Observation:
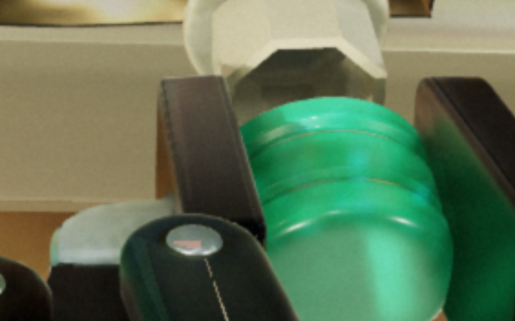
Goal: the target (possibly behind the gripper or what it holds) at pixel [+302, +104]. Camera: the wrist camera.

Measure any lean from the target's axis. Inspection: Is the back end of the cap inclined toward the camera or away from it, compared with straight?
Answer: The back end is inclined 6° away from the camera.
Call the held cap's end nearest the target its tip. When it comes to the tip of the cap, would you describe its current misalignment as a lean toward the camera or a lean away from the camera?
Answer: Toward
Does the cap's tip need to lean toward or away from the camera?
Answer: It needs to lean away from the camera.
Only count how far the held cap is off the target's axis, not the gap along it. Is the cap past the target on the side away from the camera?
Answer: Yes
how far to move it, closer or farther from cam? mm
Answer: closer, 4 mm
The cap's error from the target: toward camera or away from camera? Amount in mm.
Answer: Away from camera, 4 mm.
